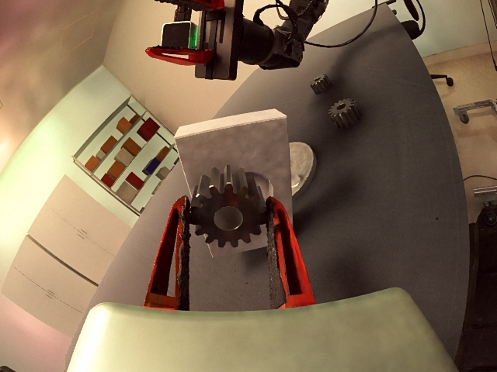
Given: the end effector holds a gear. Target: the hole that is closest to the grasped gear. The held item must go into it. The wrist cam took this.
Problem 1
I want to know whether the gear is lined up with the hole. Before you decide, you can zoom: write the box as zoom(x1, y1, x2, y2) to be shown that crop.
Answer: zoom(110, 70, 310, 270)
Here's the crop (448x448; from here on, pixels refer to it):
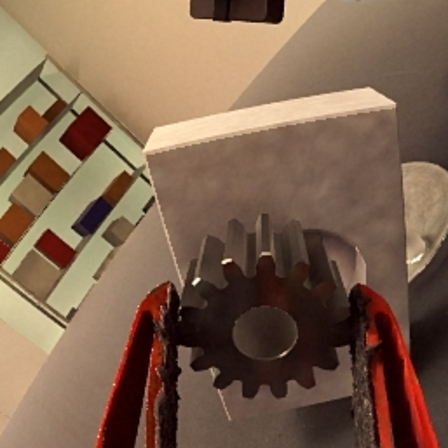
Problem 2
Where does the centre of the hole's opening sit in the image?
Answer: [308, 283]
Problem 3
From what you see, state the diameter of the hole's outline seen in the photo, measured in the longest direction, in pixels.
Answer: 120 px
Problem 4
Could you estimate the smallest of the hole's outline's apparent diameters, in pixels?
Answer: 100 px
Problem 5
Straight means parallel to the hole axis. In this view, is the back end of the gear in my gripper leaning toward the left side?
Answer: Yes
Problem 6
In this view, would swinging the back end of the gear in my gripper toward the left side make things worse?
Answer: Yes
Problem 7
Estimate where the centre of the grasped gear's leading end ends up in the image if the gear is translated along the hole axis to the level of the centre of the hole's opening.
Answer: [253, 226]
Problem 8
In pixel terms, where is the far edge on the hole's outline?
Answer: [318, 329]
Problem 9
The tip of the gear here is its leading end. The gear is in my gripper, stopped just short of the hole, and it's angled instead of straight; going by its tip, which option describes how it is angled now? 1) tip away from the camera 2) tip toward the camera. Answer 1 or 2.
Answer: 1
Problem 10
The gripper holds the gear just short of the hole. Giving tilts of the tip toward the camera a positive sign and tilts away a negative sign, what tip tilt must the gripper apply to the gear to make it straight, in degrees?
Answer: +4°
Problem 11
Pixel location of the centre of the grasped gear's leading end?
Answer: [263, 283]
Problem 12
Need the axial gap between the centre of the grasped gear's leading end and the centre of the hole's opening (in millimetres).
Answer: 38.2 mm
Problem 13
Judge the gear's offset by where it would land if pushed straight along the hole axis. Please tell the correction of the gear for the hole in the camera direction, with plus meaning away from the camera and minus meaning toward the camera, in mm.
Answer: +28.3 mm
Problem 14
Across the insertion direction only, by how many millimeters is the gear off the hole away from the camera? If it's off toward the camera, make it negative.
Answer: -28.3 mm
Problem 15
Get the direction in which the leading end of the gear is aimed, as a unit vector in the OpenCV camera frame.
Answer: [-0.10, -0.44, 0.89]
